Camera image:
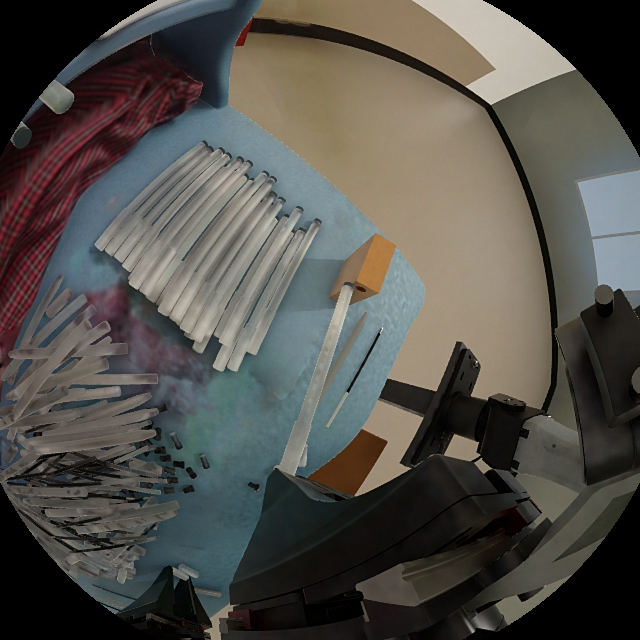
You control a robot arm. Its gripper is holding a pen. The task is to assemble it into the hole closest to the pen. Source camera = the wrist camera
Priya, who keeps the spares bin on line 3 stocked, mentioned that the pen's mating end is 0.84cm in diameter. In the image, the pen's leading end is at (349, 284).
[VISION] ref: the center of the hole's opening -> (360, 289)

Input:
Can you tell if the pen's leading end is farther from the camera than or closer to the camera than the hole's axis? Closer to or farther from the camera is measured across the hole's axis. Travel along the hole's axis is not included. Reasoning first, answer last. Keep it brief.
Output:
Leading end at (349, 284), hole at (360, 289)
Gap along the axis ≈ 2.7 mm
Pushed straight in, it lands at (350, 281)
Its miss has a component of 3.0 px closer to the camera
Scale that way ≈ 0.49 px/mm
Offset = 3.0 / 0.49 = 6.1 mm
Final answer: Closer

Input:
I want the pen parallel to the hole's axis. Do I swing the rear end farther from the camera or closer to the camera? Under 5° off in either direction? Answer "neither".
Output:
Farther

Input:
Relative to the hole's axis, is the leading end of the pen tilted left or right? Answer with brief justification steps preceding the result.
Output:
Leading end at (349, 284)
50 mm back along its center line: (329, 344)
If it were straight, that would be at (322, 345)
The difference has a component of 6.3 px right
At about 1.47 px/mm, that's 6.3 / 1.47 = 4.3 mm
Its rear end leans asin(4.3 / 50) = 5° that way, so its leading end points left
Final answer: Left

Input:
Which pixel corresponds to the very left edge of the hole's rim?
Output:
(355, 286)

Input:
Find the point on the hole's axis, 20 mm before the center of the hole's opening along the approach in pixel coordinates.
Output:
(351, 311)

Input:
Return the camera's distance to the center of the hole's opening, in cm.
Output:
19.4 cm

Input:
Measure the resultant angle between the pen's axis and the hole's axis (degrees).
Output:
14°
